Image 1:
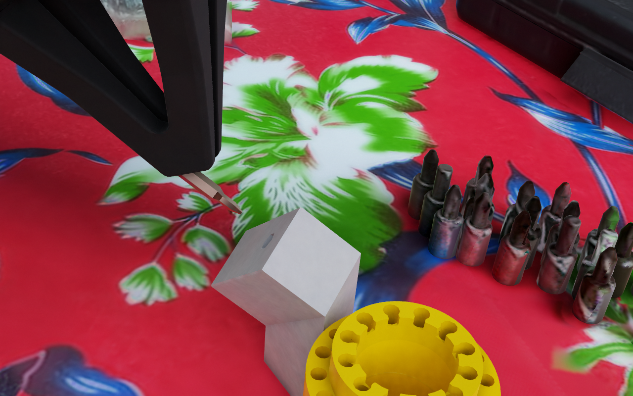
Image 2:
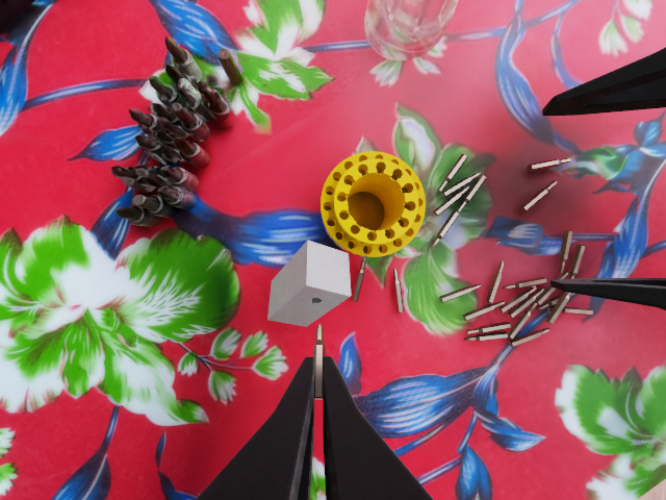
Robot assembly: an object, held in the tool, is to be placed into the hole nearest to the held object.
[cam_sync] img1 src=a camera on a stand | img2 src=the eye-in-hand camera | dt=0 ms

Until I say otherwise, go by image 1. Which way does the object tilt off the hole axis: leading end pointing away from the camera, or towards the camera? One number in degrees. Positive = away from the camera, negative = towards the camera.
-1
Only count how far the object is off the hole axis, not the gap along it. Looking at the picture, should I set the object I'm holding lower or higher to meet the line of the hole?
lower
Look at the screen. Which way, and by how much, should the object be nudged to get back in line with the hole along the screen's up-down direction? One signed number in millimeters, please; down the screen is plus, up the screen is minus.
+1.7 mm
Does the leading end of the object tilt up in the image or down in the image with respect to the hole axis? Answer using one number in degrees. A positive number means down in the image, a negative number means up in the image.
0
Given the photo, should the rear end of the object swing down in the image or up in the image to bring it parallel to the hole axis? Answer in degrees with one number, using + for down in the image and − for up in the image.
0
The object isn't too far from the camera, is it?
No, it isn't.
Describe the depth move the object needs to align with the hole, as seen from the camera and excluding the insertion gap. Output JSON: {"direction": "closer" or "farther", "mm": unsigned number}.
{"direction": "farther", "mm": 4.1}
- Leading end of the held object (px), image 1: (241, 213)
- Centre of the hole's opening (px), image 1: (267, 240)
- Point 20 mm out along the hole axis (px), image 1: (211, 198)
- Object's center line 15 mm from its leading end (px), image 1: (197, 179)
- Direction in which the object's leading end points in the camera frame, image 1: [0.77, 0.60, 0.23]
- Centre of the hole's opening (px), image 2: (315, 300)
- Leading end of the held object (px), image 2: (319, 323)
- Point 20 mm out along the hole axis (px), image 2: (314, 347)
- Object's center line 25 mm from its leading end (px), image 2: (318, 392)
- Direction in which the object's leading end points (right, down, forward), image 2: [-0.01, -0.84, 0.55]
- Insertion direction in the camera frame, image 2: [-0.03, -0.82, 0.56]
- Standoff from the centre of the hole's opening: 11.6 mm
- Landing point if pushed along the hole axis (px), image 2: (319, 296)
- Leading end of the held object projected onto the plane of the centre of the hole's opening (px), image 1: (274, 238)
